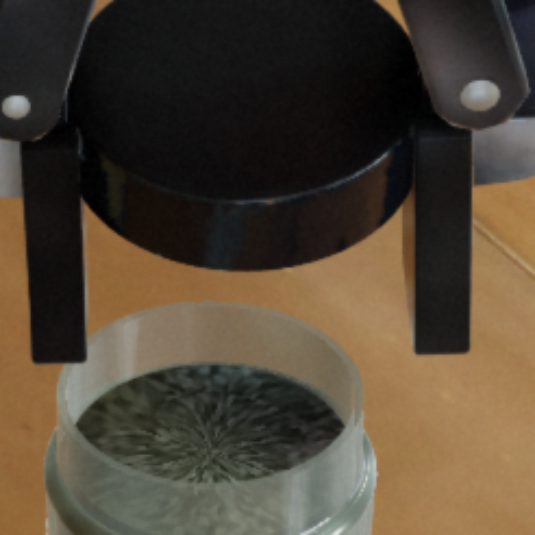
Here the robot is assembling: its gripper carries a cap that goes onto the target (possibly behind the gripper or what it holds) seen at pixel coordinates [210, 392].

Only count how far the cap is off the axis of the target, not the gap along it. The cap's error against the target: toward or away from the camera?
Away
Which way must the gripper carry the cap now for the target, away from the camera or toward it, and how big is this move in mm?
Toward the camera, 6 mm.
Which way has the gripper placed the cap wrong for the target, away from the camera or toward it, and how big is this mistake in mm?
Away from the camera, 6 mm.
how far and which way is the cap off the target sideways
4 mm right
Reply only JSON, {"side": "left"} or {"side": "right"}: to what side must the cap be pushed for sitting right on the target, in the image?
{"side": "left"}
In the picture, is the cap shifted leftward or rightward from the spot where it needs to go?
It's shifted rightward.
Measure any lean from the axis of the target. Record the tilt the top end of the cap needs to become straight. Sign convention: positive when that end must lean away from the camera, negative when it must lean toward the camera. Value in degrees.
9°
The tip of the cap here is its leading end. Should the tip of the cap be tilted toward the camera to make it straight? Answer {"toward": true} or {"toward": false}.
{"toward": true}
